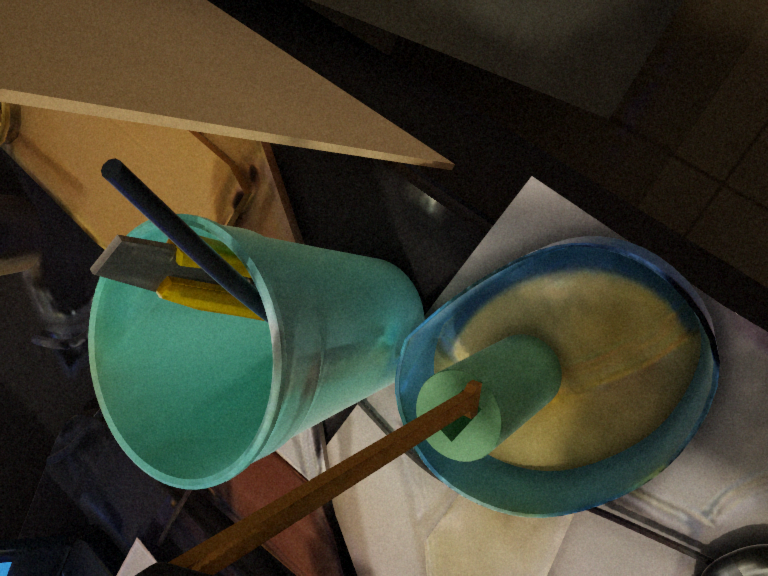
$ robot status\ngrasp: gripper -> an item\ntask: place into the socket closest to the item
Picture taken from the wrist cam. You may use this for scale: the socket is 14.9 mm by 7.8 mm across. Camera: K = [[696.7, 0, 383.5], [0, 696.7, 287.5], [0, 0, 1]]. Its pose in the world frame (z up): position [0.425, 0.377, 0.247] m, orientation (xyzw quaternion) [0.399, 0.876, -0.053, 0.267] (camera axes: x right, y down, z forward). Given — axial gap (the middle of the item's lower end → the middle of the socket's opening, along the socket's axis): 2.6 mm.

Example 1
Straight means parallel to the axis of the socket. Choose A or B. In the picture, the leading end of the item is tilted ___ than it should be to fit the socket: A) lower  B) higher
B
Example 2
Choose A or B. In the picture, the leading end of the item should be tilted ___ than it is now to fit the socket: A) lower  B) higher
A
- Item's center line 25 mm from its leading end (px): (428, 426)
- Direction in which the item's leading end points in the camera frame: [0.58, -0.17, 0.80]
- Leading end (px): (475, 397)
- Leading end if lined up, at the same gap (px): (453, 418)
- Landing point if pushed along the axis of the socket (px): (478, 395)
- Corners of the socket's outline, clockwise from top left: (462, 389), (481, 409), (451, 442), (433, 422)
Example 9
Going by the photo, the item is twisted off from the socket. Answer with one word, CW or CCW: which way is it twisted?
CCW
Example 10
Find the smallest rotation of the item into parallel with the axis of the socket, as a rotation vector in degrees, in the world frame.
[-2, -5, 0]
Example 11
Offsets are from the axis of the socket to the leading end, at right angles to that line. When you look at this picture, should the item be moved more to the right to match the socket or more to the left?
left
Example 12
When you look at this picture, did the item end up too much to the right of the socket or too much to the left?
right
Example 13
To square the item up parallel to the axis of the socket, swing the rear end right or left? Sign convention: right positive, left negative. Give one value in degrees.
5
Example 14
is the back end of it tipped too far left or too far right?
left
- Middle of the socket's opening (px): (457, 416)
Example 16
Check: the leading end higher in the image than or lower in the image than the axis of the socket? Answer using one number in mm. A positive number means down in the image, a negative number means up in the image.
-7
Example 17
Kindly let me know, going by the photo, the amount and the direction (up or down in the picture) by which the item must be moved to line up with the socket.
Down, 7 mm
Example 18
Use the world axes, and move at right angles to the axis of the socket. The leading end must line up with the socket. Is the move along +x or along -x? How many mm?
10 mm +x
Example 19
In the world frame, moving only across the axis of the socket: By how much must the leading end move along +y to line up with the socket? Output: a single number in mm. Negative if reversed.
-1
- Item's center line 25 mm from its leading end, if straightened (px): (435, 422)
